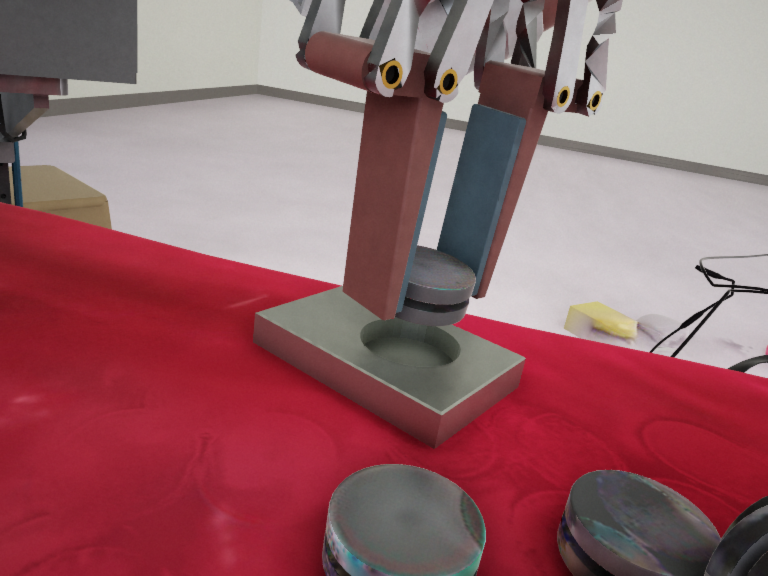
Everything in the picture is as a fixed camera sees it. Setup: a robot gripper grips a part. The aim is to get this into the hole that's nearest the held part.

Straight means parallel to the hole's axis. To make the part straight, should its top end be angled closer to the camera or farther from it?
It should be angled farther from the camera.
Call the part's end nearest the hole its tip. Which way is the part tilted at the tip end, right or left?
Left
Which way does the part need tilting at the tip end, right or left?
Right
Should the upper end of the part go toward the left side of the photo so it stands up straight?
Yes
